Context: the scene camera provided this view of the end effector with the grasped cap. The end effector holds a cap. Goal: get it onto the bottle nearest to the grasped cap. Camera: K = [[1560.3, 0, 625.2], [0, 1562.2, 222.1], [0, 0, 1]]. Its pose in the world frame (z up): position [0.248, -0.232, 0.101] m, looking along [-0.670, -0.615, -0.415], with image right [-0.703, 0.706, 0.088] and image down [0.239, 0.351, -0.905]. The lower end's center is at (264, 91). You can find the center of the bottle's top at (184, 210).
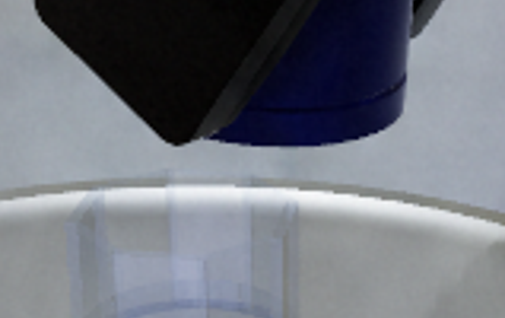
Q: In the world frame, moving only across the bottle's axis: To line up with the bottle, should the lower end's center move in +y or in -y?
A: -y
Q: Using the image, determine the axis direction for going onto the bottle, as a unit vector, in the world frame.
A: [0.00, 0.00, -1.00]
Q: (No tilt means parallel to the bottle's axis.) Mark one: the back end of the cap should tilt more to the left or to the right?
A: left
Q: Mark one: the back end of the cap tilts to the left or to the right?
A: right
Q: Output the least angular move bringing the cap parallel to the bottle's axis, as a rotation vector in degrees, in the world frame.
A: [3, 2, 0]
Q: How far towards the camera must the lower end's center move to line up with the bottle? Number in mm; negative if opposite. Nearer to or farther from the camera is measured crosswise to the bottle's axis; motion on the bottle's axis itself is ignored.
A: 0.9
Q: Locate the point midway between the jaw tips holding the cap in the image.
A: (243, 38)
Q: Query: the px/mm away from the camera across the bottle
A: 3.6
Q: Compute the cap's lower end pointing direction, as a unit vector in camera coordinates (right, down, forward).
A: [-0.15, 0.89, 0.42]
